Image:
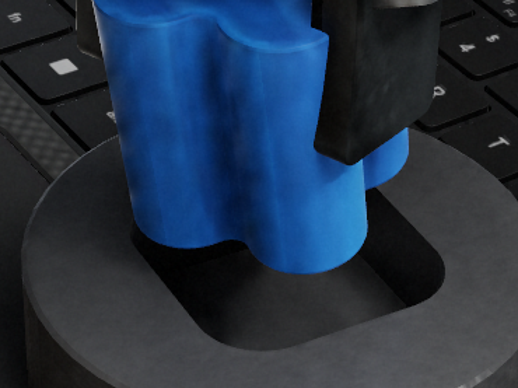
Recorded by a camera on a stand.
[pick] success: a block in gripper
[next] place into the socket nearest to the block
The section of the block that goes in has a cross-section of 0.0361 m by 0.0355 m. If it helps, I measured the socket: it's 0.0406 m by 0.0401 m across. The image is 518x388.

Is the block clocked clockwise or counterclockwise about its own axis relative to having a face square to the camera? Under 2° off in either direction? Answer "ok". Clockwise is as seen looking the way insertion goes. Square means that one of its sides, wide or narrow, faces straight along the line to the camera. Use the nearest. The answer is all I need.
Clockwise
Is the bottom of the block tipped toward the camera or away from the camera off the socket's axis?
Away
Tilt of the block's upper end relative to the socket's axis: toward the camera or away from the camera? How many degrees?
Toward, 6°
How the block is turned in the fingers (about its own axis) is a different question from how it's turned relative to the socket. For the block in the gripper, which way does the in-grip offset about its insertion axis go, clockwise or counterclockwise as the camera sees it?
counterclockwise
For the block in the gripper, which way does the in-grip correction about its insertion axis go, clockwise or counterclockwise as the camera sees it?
clockwise
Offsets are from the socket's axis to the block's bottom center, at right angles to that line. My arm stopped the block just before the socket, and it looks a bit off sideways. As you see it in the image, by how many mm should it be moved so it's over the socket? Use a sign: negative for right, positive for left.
-3 mm
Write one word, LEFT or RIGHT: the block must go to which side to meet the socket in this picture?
RIGHT
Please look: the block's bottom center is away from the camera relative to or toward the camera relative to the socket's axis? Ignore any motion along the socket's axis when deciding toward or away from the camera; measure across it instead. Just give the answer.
Away
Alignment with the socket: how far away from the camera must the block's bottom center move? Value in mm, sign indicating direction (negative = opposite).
-3
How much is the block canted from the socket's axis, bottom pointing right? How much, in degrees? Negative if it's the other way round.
7
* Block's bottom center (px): (273,180)
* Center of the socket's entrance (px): (287,248)
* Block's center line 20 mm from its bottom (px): (261,76)
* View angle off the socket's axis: 52°
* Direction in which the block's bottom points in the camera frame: [0.03, 0.68, 0.73]
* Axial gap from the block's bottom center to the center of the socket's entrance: 11 mm
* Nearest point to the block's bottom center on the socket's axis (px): (289,191)
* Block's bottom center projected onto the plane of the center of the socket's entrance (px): (270,237)
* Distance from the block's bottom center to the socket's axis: 4 mm
